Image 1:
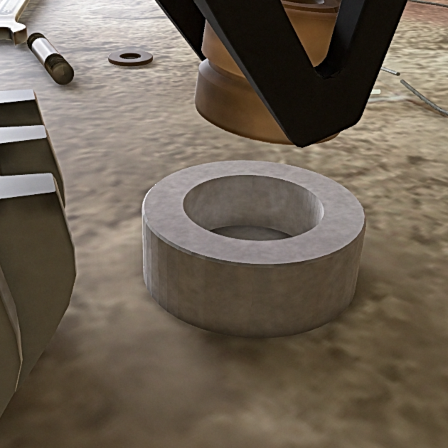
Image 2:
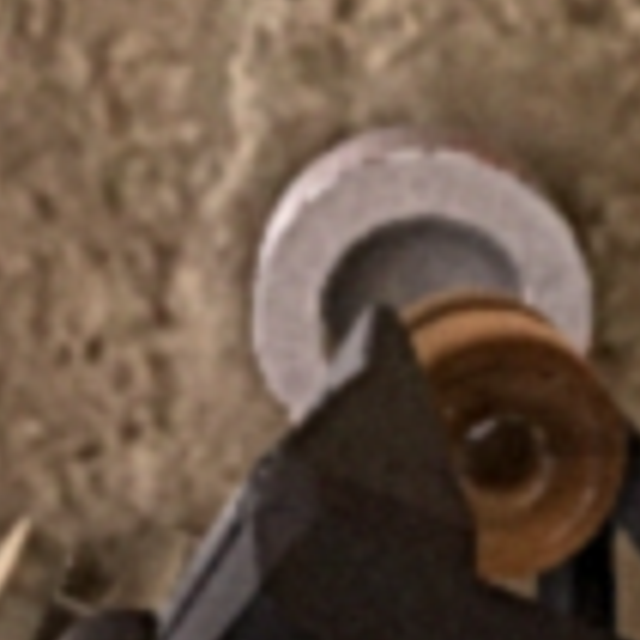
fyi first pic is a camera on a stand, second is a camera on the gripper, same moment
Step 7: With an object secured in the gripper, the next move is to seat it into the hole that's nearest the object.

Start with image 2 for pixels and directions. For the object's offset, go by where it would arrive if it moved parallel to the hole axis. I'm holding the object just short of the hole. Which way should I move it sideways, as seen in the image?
Left.

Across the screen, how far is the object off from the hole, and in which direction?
3.5 mm to the right

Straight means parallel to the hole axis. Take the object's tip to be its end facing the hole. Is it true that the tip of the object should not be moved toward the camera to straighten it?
No

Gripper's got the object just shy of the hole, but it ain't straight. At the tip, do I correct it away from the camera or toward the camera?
Toward

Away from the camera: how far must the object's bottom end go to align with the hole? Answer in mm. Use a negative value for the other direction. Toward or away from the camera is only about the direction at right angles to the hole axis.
-3.9

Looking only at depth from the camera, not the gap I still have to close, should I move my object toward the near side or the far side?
Toward the near side.

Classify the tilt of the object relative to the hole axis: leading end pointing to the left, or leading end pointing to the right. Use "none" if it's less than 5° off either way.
Left
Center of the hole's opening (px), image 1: [252, 204]
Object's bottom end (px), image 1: [267, 117]
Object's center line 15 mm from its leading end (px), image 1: [281, 50]
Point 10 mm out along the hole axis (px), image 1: [255, 168]
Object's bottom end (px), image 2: [464, 398]
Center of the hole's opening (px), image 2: [424, 319]
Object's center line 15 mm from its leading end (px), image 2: [485, 433]
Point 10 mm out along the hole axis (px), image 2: [428, 342]
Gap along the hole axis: 24.9 mm
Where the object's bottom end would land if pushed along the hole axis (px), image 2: [450, 337]
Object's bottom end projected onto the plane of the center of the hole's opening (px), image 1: [259, 214]
